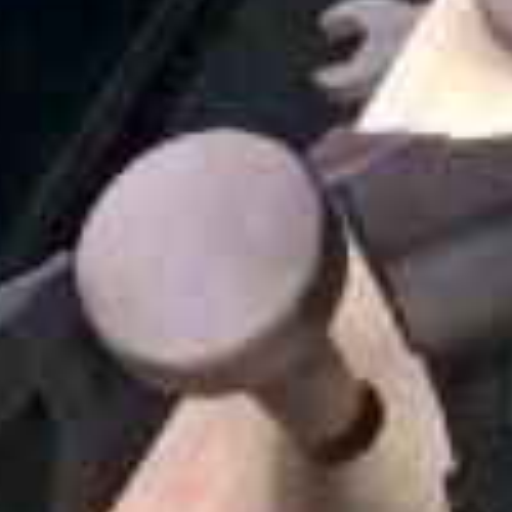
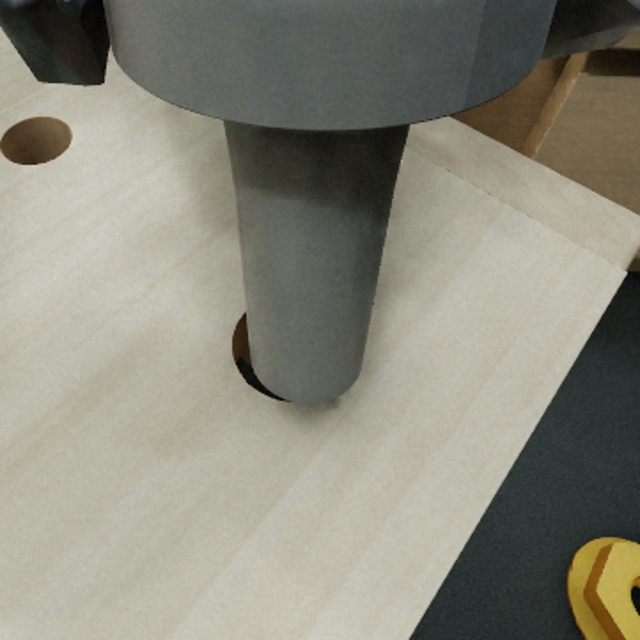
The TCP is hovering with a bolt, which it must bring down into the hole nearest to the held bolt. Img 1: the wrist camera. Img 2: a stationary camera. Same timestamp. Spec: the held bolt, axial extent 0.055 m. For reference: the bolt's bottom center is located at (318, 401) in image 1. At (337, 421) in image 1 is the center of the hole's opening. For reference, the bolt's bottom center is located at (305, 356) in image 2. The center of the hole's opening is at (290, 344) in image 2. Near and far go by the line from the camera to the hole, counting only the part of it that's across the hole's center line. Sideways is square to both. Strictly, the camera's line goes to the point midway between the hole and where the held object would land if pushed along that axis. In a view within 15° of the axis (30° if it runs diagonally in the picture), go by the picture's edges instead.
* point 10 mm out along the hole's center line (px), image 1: (314, 390)
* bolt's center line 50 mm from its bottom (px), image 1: (208, 258)
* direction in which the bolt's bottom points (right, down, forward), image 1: [0.35, 0.46, 0.82]
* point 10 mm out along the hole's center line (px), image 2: (297, 307)
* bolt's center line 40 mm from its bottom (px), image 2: (316, 76)
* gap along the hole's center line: 2.7 mm
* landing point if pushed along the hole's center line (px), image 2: (303, 365)
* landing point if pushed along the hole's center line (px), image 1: (324, 409)
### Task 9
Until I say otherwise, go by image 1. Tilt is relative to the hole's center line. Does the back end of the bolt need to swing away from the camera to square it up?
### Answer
Yes
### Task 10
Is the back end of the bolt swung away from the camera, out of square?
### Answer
No
